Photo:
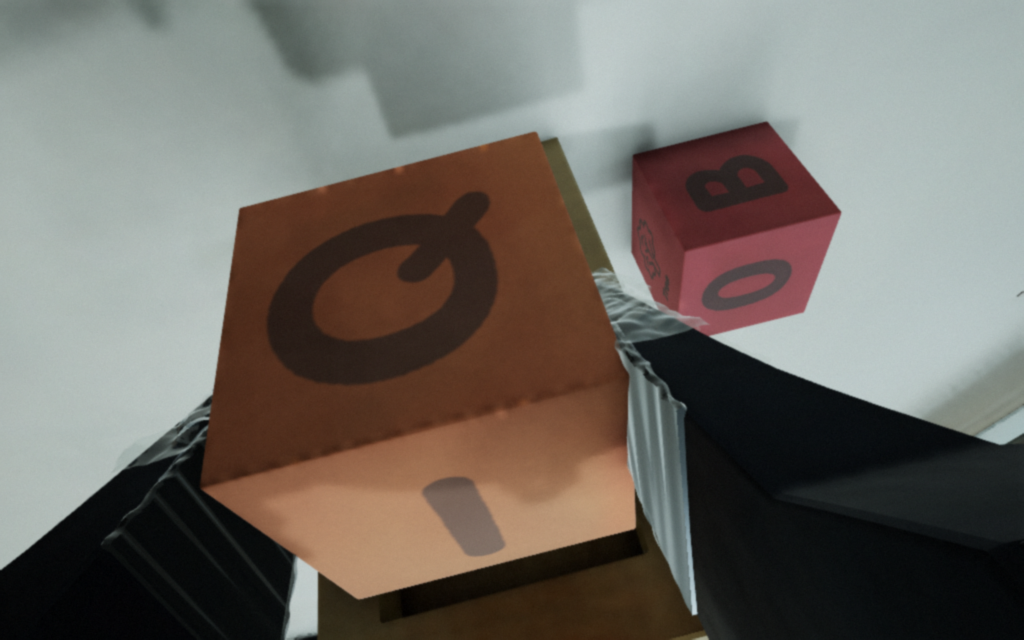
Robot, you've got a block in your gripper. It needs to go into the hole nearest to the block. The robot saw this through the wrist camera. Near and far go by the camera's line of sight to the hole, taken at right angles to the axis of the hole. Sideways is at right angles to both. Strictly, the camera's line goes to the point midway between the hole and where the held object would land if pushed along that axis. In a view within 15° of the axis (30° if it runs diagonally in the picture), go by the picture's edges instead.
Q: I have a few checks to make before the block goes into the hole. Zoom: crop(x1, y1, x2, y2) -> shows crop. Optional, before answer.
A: crop(340, 70, 910, 640)
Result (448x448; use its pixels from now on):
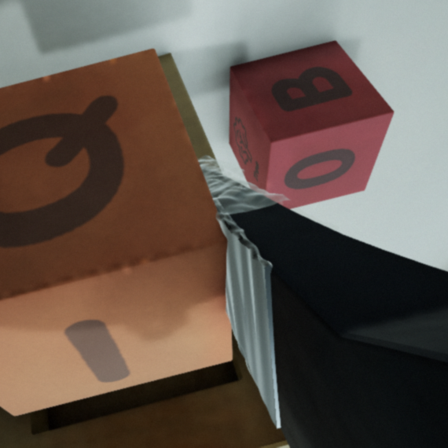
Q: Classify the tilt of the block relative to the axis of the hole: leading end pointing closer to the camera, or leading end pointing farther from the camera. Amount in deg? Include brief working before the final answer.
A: Leading end at (106, 291)
30 mm back along its center line: (74, 224)
If it were straight, that would be at (72, 225)
The difference has a component of 0.2 px farther from the camera
At about 3.81 px/mm, that's 0.2 / 3.81 = 0.1 mm
Its rear end leans asin(0.1 / 30) = 0° that way
Answer: 0 degrees
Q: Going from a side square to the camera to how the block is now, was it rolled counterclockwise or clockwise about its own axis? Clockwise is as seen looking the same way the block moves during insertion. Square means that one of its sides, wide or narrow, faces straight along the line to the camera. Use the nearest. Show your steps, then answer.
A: Across its leading end, its midline runs from (10, 316) to (201, 266)
Square to the camera, that would run from (13, 336) to (193, 248)
So it's rolled about 13° clockwise
Answer: Clockwise
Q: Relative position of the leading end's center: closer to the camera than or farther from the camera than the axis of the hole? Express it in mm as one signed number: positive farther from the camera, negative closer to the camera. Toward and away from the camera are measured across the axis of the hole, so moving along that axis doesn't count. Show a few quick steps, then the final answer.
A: Leading end at (106, 291), hole at (118, 309)
Gap along the axis ≈ 16.8 mm
Pushed straight in, it lands at (119, 317)
Its miss has a component of 8.2 px closer to the camera
Scale that way ≈ 3.22 px/mm
Offset = 8.2 / 3.22 = 2.5 mm
Answer: -2.5
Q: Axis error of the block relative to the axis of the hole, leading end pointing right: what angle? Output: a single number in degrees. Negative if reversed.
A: -1
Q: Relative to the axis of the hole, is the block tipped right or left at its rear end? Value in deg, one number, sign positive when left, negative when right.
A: -1
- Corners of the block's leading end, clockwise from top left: (8, 237), (177, 193), (233, 360), (13, 417)
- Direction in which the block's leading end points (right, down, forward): [0.17, 0.61, 0.77]
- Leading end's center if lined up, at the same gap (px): (104, 282)
